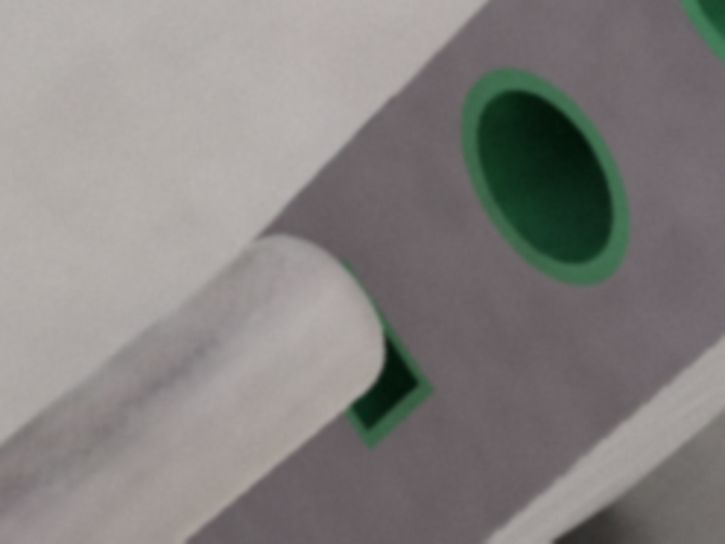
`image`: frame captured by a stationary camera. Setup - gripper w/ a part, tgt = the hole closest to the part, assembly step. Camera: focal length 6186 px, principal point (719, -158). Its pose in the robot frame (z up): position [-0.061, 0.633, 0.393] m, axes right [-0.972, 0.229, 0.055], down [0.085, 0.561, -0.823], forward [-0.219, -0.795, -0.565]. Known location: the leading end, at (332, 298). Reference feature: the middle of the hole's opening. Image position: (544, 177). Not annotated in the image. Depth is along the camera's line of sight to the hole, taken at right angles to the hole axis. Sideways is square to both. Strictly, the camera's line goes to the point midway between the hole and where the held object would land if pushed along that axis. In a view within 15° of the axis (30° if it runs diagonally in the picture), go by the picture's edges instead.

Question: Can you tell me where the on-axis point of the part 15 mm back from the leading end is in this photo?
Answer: (194, 409)
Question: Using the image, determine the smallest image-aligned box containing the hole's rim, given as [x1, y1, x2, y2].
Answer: [477, 90, 612, 263]
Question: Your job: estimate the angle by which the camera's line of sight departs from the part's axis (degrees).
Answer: 64
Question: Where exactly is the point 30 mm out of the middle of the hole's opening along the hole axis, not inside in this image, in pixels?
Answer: (271, 337)
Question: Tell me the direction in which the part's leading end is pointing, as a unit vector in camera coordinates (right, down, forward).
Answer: [0.67, -0.53, 0.53]
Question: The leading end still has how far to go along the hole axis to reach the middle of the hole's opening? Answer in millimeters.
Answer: 25.9 mm
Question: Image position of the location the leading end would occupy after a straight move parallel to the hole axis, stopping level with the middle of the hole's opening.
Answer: (567, 160)
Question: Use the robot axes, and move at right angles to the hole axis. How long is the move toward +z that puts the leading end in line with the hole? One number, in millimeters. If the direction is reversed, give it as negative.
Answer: -3.1
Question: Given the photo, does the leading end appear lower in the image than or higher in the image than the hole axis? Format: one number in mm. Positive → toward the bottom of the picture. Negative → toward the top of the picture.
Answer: -0.2
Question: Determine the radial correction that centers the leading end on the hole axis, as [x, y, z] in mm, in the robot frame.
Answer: [1.3, -2.1, -3.1]
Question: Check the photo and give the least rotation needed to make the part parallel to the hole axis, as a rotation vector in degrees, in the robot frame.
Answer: [5, -8, -2]
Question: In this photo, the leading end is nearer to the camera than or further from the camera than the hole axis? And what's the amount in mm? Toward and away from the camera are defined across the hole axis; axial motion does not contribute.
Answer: 4.0 mm nearer
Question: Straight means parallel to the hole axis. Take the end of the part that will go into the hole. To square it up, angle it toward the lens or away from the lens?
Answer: Away from the lens
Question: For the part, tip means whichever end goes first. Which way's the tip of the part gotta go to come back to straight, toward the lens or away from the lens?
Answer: Away
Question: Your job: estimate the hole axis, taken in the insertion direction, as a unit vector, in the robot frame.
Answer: [-0.84, -0.55, 0.00]
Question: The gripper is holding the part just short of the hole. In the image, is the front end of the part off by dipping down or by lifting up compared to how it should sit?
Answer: up
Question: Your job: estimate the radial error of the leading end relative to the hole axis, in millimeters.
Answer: 4.0
